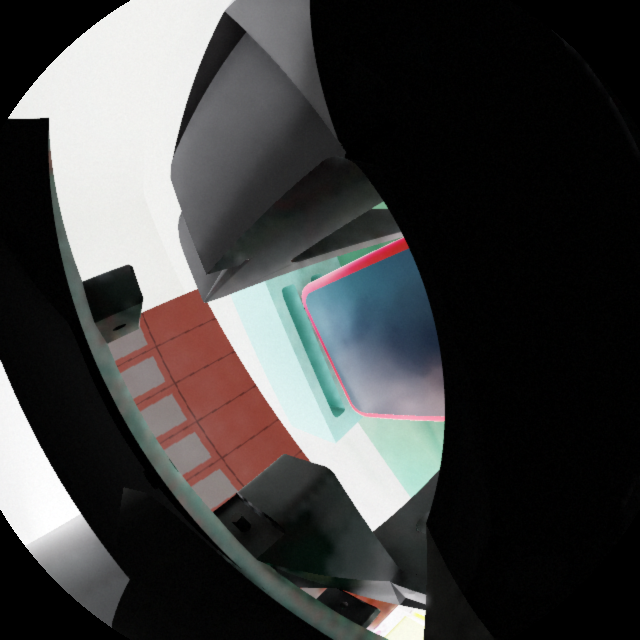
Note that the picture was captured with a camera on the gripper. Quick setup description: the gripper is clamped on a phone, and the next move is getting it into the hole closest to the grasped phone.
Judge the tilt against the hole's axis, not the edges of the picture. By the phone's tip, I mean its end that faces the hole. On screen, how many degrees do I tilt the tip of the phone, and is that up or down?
6°, up
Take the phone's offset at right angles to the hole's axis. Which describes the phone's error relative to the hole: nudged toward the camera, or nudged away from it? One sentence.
It's nudged away from the camera.
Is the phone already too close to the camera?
No
